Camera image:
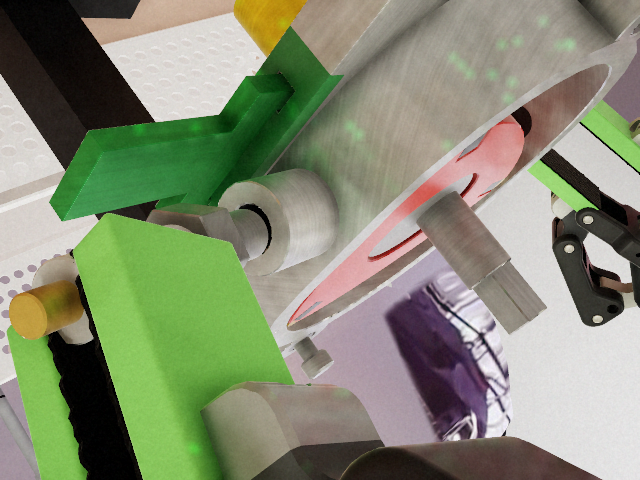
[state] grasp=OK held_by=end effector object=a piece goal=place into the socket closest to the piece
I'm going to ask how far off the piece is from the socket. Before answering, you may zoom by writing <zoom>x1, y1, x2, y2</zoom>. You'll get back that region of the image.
<zoom>180, 170, 310, 300</zoom>
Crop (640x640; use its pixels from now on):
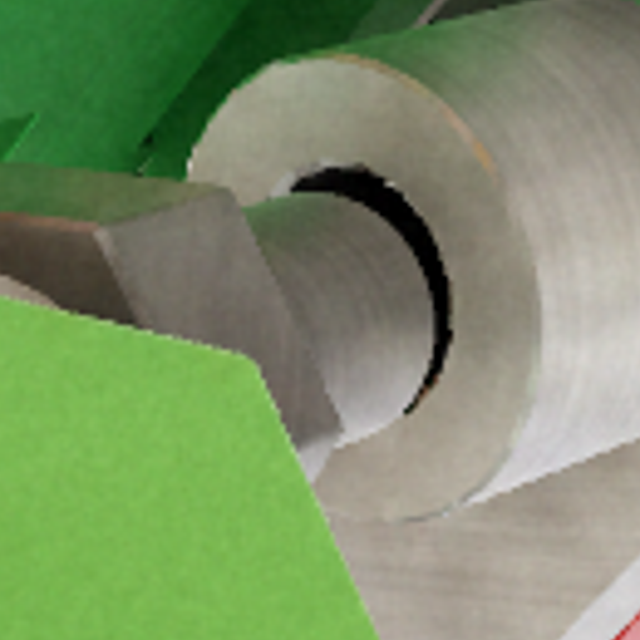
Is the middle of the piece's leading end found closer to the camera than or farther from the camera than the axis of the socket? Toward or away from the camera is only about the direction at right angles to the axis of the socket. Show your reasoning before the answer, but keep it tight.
Leading end at [325, 315], socket at [350, 291]
Gap along the axis ≈ 5.4 mm
Pushed straight in, it lands at [415, 289]
Its miss has a component of 63.4 px closer to the camera
Scale that way ≈ 17.71 px/mm
Offset = 63.4 / 17.71 = 3.6 mm
Final answer: closer
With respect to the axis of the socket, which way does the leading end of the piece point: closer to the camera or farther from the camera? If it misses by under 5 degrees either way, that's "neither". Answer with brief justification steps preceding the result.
Leading end at [325, 315]
10 mm back along its center line: [199, 362]
If it were straight, that would be at [144, 367]
The difference has a component of 48.1 px closer to the camera
At about 18.49 px/mm, that's 48.1 / 18.49 = 2.6 mm
Its back end leans asin(2.6 / 10) = 15° that way, so its leading end points farther from the camera
Final answer: farther
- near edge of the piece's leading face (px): [432, 283]
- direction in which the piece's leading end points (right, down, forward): [0.37, -0.18, 0.91]
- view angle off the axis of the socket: 44 degrees
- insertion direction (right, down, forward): [0.60, -0.20, 0.78]
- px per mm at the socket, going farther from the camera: 17.4
